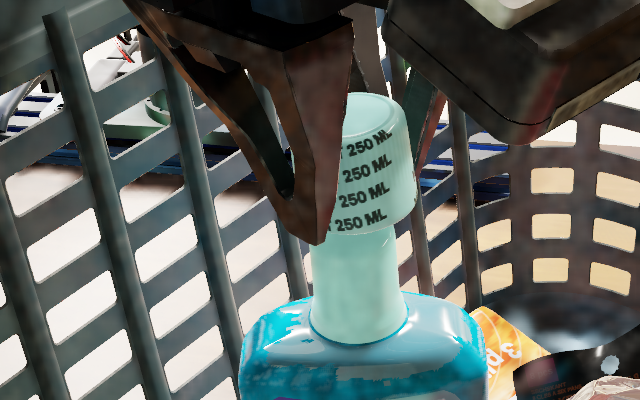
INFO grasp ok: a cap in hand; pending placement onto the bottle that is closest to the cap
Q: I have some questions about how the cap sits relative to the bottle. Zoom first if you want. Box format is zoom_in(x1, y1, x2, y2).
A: zoom_in(260, 90, 480, 310)
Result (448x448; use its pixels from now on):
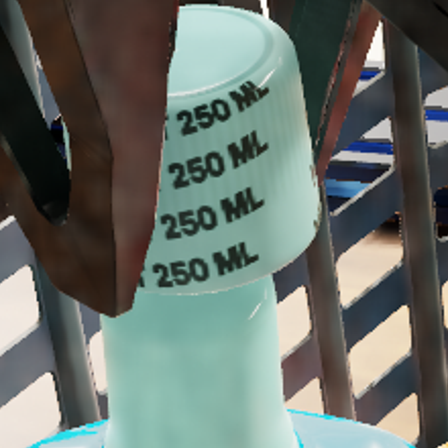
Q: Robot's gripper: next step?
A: Swing the cap's rear end 3.2° to the right and 2.1° nearer to the camera, pivoting on its lower end. Shift the cap 2.6 mm to the left and 4.1 mm nearer to the camera. Then guide it straight on.
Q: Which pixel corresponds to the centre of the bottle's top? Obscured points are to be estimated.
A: (186, 286)
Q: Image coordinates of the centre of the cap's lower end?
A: (200, 234)
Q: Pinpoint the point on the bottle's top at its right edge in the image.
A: (274, 279)
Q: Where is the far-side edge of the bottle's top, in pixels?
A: (182, 238)
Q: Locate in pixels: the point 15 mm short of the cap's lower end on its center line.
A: (187, 140)
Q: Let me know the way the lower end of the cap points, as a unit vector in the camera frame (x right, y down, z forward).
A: [0.14, 0.85, 0.51]
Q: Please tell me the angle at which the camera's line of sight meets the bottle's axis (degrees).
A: 55.3
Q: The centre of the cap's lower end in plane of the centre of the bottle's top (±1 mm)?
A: No
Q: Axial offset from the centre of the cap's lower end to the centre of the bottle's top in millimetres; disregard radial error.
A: 5.6 mm
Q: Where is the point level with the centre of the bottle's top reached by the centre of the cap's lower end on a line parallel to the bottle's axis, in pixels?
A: (203, 268)
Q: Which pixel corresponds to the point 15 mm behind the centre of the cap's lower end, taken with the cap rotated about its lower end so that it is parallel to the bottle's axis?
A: (193, 141)
